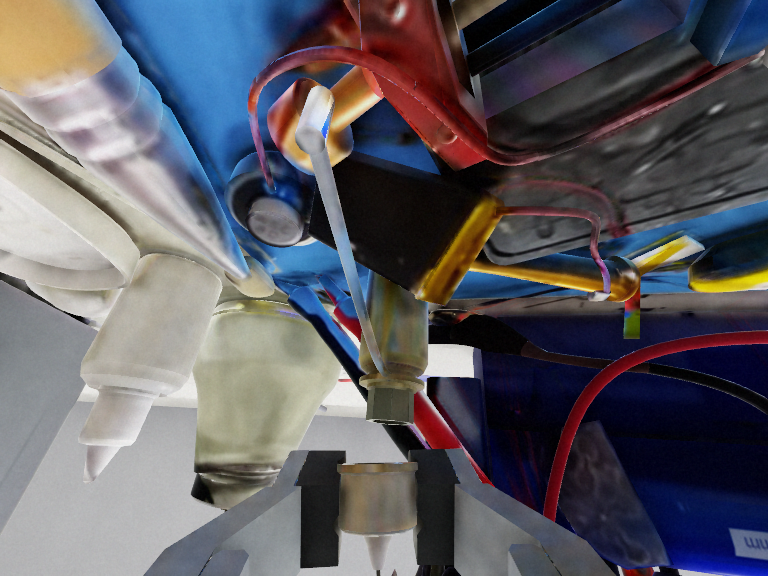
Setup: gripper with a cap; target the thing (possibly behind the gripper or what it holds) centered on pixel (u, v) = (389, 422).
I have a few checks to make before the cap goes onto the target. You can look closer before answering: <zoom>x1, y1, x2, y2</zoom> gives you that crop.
<zoom>200, 296, 480, 576</zoom>
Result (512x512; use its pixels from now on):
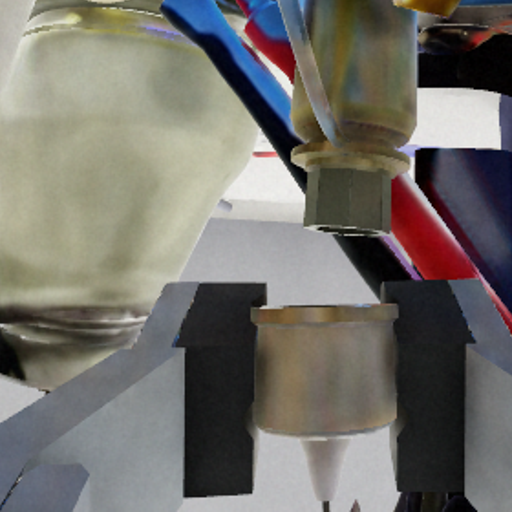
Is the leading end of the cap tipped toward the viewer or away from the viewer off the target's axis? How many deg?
0 degrees
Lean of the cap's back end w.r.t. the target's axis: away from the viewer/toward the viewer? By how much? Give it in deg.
0 degrees
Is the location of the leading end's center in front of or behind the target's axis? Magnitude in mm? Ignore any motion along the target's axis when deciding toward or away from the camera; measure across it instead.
Unclear from this view: somewhere between 13.0 mm in front and 0.0 mm. I'd look again from closer, or from another side.
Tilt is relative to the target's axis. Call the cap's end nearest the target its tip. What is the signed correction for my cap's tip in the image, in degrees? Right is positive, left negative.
5°
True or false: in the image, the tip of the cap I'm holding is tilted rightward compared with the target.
False
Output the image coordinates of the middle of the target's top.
(346, 231)
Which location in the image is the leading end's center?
(324, 305)
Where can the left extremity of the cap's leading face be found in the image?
(251, 307)
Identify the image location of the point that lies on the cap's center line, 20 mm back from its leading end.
(325, 506)
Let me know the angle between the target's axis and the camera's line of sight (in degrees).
85 degrees
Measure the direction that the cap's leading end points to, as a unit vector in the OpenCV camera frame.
[-0.02, -0.87, 0.50]
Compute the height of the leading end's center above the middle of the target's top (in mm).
10.1 mm
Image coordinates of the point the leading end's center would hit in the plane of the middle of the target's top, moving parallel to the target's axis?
(330, 224)
